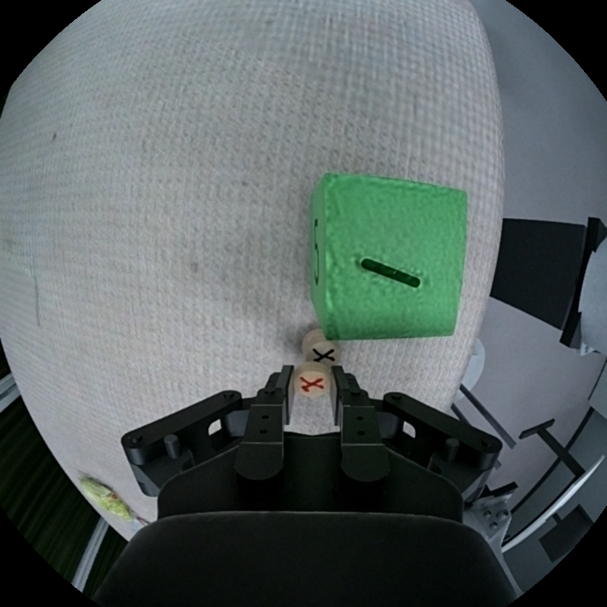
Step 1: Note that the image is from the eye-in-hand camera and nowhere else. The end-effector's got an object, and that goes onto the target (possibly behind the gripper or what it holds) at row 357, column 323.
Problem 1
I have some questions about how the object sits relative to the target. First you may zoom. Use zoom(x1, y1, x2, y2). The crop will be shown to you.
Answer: zoom(270, 320, 380, 430)
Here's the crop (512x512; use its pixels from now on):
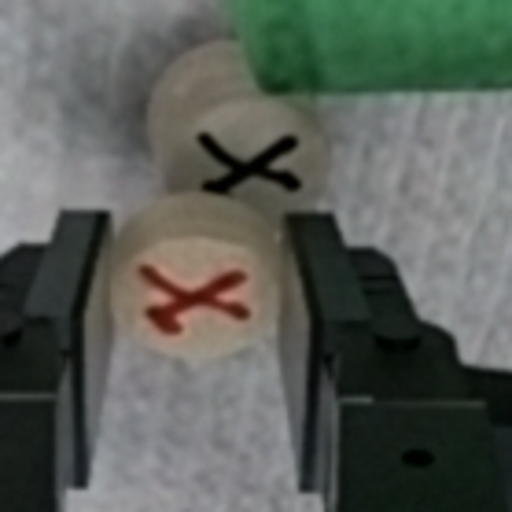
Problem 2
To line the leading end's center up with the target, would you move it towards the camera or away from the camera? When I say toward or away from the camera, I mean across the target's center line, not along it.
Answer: towards
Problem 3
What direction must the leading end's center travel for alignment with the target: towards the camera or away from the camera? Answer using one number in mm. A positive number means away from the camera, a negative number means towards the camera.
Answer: -9
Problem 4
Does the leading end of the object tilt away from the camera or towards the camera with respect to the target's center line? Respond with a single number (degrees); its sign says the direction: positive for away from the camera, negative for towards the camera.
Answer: -7
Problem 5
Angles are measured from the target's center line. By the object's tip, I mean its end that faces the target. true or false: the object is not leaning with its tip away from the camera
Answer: true
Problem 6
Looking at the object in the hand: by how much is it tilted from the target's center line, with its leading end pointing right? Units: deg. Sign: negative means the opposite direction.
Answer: 6
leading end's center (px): (196, 253)
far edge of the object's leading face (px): (209, 313)
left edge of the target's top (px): (166, 189)
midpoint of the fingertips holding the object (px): (197, 298)
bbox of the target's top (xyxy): [165, 98, 331, 244]
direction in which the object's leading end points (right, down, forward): [0.04, -0.42, 0.91]
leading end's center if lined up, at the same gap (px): (252, 187)
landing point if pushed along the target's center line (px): (194, 239)
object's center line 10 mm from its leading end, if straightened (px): (201, 294)
